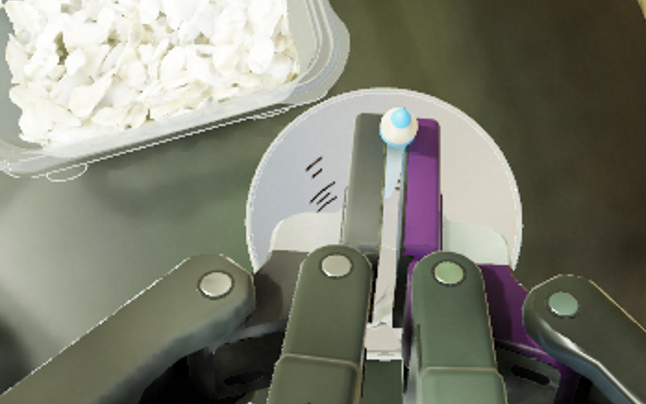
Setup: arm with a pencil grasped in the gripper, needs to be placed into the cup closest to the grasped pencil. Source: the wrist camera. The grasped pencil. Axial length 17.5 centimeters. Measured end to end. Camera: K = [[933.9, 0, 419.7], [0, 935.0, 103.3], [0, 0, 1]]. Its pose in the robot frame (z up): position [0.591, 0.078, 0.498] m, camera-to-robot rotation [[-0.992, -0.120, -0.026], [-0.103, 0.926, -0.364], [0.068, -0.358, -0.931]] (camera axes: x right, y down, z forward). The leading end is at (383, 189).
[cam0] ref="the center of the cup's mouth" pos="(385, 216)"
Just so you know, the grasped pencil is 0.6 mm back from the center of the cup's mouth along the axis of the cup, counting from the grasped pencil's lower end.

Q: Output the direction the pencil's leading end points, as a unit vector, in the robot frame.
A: [0.01, -0.20, -0.98]
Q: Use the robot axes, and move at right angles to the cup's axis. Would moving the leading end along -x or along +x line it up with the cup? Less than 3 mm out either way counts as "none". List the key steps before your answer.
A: Move right ≈ 1.8 mm, along [-1.00, 0.00, 0.00]
Move farther from the camera ≈ -9.5 mm, along [0.00, -1.00, 0.00]
x: 1.8 × -1.0 + -9.5 × 0.0 = -1.8 mm
So: none
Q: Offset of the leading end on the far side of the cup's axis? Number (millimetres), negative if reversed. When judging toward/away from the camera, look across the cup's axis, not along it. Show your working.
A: Leading end at (383, 189), cup at (385, 216)
Gap along the axis ≈ 0.6 mm
Pushed straight in, it lands at (383, 189)
Its miss has a component of 25.9 px farther from the camera
Scale that way ≈ 2.72 px/mm
Offset = 25.9 / 2.72 = 9.5 mm
So: 9.5
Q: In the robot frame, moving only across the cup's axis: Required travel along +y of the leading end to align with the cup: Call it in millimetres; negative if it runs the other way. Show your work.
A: Move right ≈ 1.8 mm, along [-1.00, 0.00, 0.00]
Move farther from the camera ≈ -9.5 mm, along [0.00, -1.00, 0.00]
y: 1.8 × 0.0 + -9.5 × -1.0 = 9.5 mm
So: 9.5
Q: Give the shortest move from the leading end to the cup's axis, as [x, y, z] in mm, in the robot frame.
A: [-1.8, 9.5, 0.0]
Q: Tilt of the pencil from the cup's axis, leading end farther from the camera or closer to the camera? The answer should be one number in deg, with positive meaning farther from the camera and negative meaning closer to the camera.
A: 12
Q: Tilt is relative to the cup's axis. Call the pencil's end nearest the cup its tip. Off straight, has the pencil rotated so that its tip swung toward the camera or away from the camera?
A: Away from the camera
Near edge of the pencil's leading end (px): (382, 198)
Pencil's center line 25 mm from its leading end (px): (385, 183)
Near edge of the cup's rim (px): (368, 352)
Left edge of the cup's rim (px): (252, 199)
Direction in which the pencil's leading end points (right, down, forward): [-0.06, 0.16, 0.98]
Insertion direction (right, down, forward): [-0.07, 0.36, 0.93]
